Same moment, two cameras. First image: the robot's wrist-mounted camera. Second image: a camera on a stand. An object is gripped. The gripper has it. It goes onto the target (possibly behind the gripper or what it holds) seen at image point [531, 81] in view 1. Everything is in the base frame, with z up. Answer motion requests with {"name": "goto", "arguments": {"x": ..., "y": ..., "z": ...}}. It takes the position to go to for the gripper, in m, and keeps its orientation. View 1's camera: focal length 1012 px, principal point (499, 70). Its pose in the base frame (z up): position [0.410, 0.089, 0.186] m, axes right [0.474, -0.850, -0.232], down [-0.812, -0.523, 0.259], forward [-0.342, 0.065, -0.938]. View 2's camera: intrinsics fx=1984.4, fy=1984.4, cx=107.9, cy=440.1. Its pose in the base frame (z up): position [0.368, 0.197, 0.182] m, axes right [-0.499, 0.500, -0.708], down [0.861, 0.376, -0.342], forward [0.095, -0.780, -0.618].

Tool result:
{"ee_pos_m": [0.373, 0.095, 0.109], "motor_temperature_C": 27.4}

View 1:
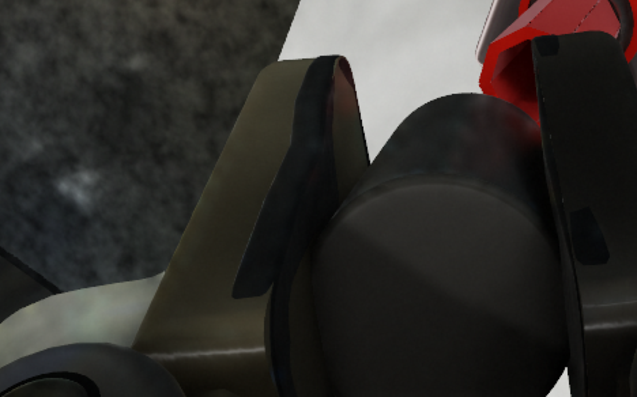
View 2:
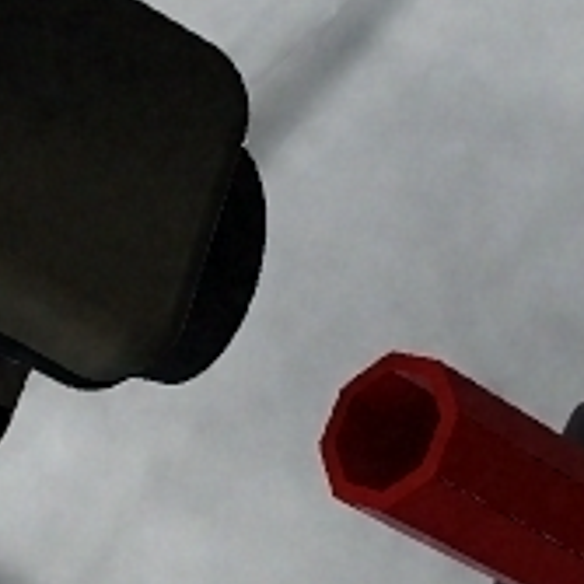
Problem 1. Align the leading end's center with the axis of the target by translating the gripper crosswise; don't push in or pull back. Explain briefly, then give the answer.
Now at [0.373, 0.095, 0.109]
Move by [0.004, 0.001, 0.000]
x: 0.373 + 0.004 = 0.377
y: 0.095 + 0.001 = 0.096
z: 0.109 + 0.000 = 0.109
Final answer: {"name": "goto", "arguments": {"x": 0.377, "y": 0.096, "z": 0.109}}
